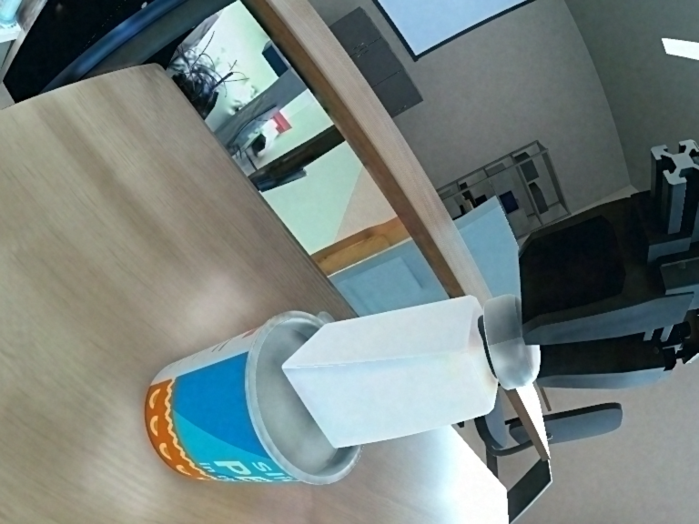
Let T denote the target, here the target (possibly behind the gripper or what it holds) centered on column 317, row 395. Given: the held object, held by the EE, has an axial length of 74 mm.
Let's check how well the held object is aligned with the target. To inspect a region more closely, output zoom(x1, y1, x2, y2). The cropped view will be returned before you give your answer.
zoom(170, 114, 580, 524)
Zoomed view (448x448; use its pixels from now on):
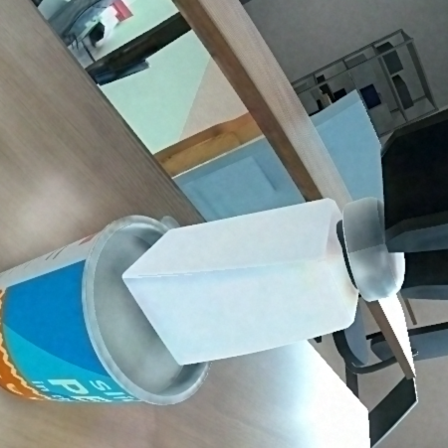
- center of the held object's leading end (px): (173, 293)
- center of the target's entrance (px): (161, 307)
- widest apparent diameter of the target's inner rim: 176 px
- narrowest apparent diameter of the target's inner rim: 111 px
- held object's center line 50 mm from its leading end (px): (315, 265)
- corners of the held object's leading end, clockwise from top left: (169, 224), (215, 305), (178, 366), (118, 276)
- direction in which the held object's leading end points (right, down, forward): [-0.80, 0.32, 0.50]
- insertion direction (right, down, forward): [-0.81, 0.39, 0.43]
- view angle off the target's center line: 53°
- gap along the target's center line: 5.3 mm
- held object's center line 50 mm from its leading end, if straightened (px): (314, 249)
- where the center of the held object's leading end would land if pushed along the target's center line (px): (161, 297)
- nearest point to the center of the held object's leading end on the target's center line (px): (173, 304)
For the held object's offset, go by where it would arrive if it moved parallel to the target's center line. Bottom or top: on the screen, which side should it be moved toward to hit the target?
bottom
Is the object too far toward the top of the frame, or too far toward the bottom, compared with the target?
Too far toward the top
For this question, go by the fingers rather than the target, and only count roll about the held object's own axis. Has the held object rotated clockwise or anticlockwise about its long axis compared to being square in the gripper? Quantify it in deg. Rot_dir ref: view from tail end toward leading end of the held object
clockwise, 33°
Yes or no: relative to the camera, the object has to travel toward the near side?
Yes
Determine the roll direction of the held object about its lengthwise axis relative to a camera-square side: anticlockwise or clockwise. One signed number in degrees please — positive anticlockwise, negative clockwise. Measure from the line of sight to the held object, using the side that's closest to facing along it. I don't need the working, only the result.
32
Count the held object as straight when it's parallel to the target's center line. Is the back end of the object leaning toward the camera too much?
Yes
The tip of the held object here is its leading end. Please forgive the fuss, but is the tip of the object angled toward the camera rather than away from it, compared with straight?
No
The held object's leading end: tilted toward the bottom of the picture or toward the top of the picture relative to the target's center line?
up
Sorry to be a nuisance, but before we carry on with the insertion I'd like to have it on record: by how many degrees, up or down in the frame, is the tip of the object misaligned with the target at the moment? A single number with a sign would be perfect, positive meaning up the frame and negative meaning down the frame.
+5°
